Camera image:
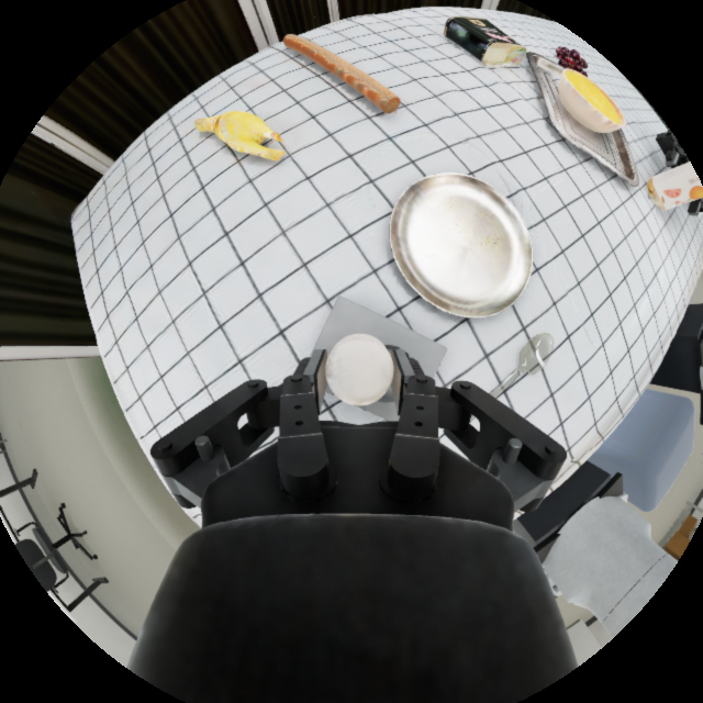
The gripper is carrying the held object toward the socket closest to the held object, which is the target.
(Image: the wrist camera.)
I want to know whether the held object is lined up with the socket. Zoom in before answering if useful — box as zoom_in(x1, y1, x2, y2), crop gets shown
zoom_in(250, 270, 440, 460)
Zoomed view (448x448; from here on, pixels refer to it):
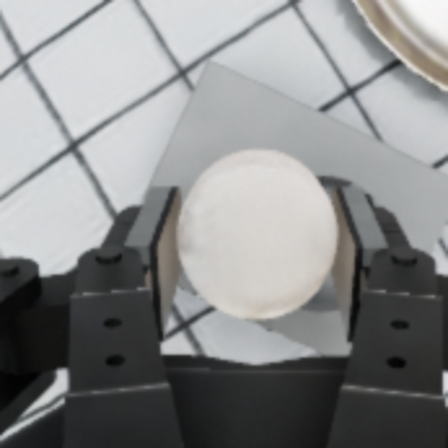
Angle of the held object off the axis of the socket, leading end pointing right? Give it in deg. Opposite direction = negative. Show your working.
Leading end at [257, 224]
20 mm back along its center line: [256, 244]
If it were straight, that would be at [255, 233]
The difference has a component of 1.6 px right
At about 4.41 px/mm, that's 1.6 / 4.41 = 0.4 mm
Its tail end leans asin(0.4 / 20) = 1° that way, so its leading end points left
Final answer: -1
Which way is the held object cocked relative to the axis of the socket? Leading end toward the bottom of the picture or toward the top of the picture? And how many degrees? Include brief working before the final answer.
Leading end at [257, 224]
20 mm back along its center line: [256, 244]
If it were straight, that would be at [255, 233]
The difference has a component of 10.6 px toward the bottom of the picture
At about 4.37 px/mm, that's 10.6 / 4.37 = 2.4 mm
Its tail end leans asin(2.4 / 20) = 7° that way, so its leading end points toward the top of the picture
Final answer: 7 deg up
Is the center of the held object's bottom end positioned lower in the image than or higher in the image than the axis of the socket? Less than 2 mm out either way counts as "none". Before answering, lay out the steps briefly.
Leading end at [257, 224], socket at [323, 245]
Gap along the axis ≈ 34.2 mm
Pushed straight in, it lands at [259, 213]
Its miss has a component of 31.9 px toward the top of the picture
Scale that way ≈ 3.18 px/mm
Offset = 31.9 / 3.18 = 10.0 mm
Final answer: Higher
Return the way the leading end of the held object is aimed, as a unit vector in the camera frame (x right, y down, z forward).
[0.03, -0.17, 0.98]
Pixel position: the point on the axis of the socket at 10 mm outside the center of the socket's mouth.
[326, 249]
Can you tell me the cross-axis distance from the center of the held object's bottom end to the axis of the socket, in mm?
22.5
